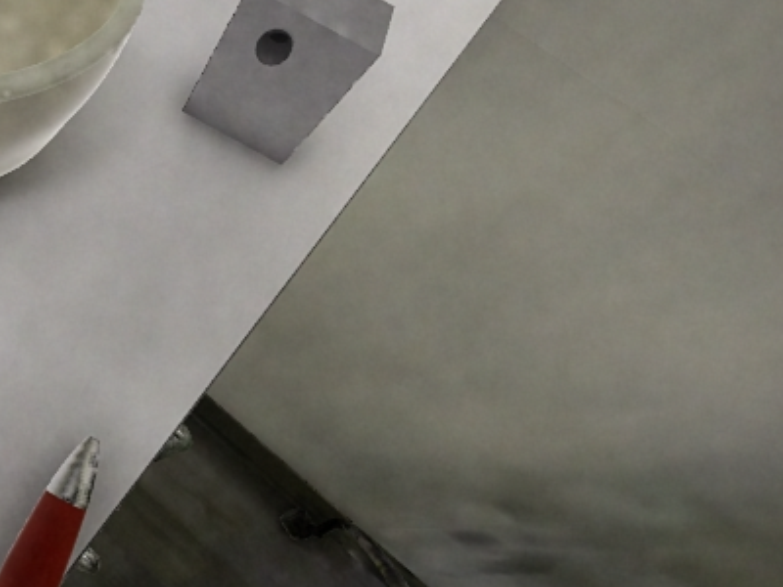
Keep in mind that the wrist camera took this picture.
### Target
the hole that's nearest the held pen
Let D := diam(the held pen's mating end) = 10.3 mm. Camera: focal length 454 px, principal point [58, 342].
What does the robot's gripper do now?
Tilt the held pen's rear end 12° to the near side, pivoting on its leading end. Shift the held pen 9.1 mm to the near side. Then guide it straight in.
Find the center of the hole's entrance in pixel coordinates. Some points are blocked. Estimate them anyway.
[273, 47]
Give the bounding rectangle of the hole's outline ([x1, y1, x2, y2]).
[255, 28, 292, 65]
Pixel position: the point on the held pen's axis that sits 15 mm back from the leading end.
[65, 500]
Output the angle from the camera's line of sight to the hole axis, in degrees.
28
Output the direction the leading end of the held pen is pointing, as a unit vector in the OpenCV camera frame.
[0.44, -0.87, 0.20]
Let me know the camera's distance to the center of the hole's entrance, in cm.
20.0 cm
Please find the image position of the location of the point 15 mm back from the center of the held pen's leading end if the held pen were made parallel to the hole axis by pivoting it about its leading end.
[65, 500]
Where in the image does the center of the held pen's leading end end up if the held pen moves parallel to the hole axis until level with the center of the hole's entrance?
[262, 73]
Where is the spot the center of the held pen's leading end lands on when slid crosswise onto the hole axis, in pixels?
[98, 428]
